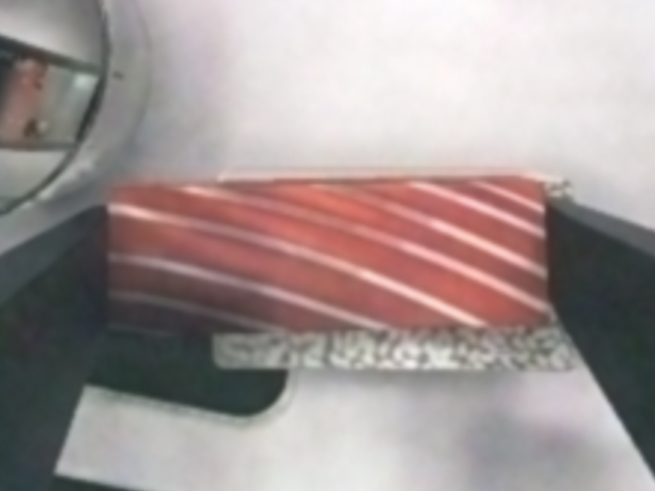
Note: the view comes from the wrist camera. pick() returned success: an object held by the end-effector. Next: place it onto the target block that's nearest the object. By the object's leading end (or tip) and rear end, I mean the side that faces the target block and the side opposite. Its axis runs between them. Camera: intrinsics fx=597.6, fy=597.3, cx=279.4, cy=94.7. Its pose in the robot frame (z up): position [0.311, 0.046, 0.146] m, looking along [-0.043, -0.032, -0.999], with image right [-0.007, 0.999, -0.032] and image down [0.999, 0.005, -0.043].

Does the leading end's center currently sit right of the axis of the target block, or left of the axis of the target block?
left

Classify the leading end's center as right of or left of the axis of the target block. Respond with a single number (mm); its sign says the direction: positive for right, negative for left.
-13.5

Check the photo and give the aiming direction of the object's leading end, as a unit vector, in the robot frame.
[0.00, -0.08, -1.00]

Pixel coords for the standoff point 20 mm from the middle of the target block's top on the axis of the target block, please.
(412, 306)

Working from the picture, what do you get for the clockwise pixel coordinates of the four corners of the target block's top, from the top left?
(210, 176), (576, 176), (581, 374), (209, 370)

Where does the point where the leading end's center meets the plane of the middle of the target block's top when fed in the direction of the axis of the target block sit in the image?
(323, 238)

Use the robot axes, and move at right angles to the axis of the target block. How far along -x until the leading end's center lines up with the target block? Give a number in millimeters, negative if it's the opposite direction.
-6.7

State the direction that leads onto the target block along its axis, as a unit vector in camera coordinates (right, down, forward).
[0.03, 0.04, 1.00]

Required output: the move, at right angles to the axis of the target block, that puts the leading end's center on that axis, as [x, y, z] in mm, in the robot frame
[6.7, 13.5, 0.0]

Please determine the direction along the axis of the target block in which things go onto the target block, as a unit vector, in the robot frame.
[0.00, 0.00, -1.00]

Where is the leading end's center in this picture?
(324, 244)

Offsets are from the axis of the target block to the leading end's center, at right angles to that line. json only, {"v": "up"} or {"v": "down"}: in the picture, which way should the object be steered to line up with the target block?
{"v": "down"}

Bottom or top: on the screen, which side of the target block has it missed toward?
top

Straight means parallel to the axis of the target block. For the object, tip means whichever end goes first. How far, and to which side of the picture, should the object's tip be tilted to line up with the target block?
4° to the right

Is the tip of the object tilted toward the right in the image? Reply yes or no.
no

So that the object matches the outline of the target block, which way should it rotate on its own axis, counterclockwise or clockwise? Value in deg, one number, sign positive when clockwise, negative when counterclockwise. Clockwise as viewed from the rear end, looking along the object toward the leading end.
1

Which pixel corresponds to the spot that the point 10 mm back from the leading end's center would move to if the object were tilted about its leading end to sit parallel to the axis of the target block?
(326, 256)

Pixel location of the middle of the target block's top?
(392, 274)

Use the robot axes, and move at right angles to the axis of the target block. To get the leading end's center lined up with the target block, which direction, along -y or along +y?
+y

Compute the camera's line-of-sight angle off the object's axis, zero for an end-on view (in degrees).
13 degrees

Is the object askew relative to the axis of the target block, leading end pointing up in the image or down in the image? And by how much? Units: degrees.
0 degrees

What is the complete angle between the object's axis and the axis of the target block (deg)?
4 degrees
